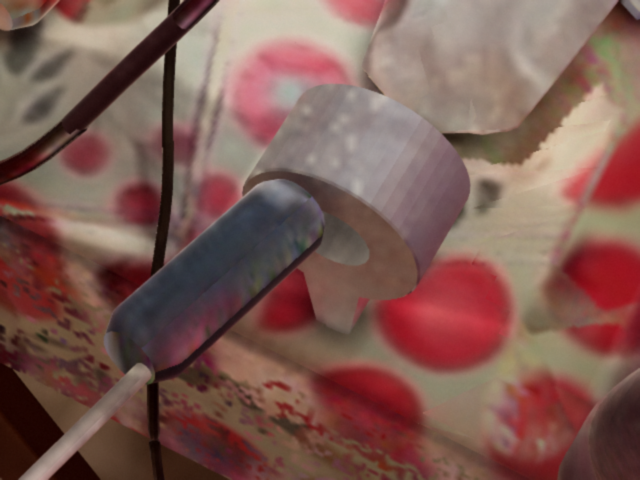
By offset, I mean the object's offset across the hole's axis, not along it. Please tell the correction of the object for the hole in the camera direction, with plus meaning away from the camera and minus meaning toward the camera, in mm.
+15.4 mm
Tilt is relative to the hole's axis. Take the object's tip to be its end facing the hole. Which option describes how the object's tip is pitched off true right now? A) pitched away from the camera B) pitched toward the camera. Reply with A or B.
A
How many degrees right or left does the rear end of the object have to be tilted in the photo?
13° right.
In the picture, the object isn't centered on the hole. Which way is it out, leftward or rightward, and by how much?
Leftward, 10.6 mm
